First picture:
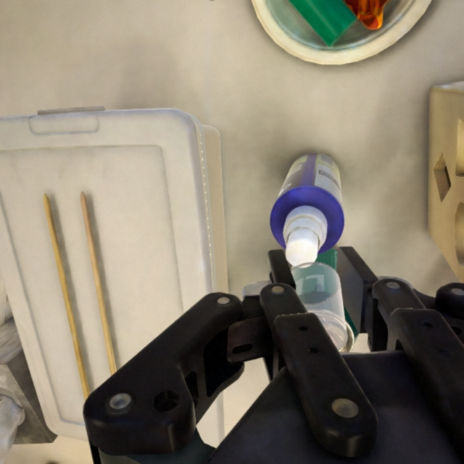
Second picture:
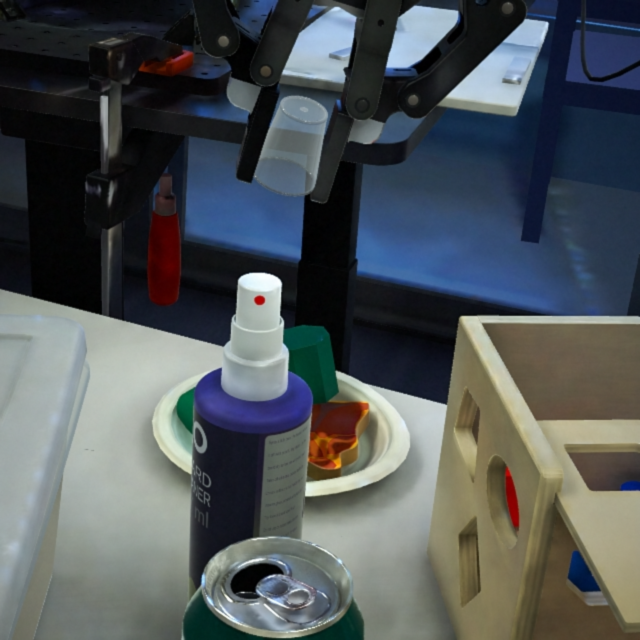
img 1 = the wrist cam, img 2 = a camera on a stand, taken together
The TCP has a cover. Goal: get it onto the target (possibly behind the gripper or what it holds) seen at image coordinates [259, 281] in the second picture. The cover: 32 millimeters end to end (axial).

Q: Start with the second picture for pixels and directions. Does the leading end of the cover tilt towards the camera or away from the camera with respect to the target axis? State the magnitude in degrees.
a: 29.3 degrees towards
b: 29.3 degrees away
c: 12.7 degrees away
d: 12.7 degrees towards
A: c
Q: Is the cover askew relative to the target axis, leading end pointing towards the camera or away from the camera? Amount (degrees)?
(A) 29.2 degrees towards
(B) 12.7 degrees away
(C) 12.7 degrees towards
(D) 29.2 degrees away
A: B
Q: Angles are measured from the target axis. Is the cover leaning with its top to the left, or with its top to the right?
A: Top to the right
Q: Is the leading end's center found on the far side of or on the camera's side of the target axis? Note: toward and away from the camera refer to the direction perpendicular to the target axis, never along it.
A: far side
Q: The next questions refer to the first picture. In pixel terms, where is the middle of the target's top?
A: (300, 254)
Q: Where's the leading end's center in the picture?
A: (310, 284)
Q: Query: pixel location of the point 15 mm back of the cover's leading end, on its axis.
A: (315, 308)
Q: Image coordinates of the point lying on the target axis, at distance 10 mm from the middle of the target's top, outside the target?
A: (299, 262)
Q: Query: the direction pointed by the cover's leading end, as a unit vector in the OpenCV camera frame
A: [0.02, -0.56, 0.83]
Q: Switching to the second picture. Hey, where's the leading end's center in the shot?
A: (283, 177)
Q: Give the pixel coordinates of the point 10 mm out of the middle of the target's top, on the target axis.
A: (261, 258)
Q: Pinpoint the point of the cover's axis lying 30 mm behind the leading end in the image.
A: (303, 112)
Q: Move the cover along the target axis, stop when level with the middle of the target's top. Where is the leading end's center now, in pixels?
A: (277, 276)
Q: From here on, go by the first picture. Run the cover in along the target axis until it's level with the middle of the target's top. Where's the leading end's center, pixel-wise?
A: (313, 246)
